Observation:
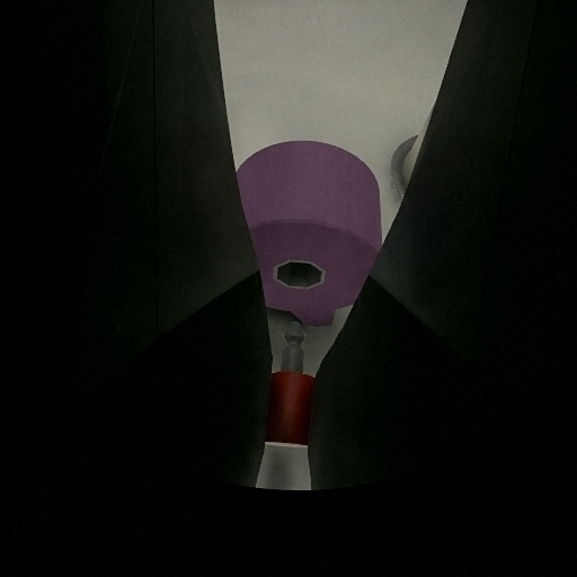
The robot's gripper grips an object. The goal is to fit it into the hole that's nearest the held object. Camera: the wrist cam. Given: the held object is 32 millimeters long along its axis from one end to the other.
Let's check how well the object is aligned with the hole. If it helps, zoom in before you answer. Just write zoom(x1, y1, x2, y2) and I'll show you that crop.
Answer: zoom(110, 200, 400, 490)
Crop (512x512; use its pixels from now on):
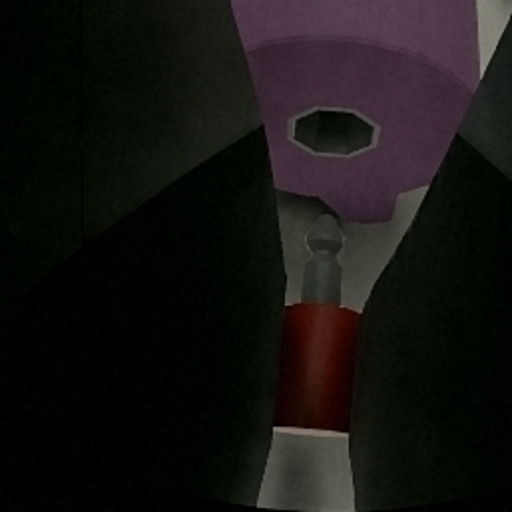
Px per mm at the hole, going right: 6.3
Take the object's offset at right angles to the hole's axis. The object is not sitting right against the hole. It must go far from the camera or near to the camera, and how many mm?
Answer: Near to the camera, by 4.3 mm.
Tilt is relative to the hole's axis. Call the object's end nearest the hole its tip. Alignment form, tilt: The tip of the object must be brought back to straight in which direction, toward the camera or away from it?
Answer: The tip must be brought back 5° away from the camera.
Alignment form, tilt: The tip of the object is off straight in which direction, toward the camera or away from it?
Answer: The tip is off straight by 5° toward the camera.
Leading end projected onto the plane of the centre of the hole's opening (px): [332, 147]
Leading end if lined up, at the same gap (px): [327, 203]
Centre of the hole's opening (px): [333, 133]
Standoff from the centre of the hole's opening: 12.5 mm
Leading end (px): [327, 215]
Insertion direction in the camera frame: [0.08, -0.86, 0.50]
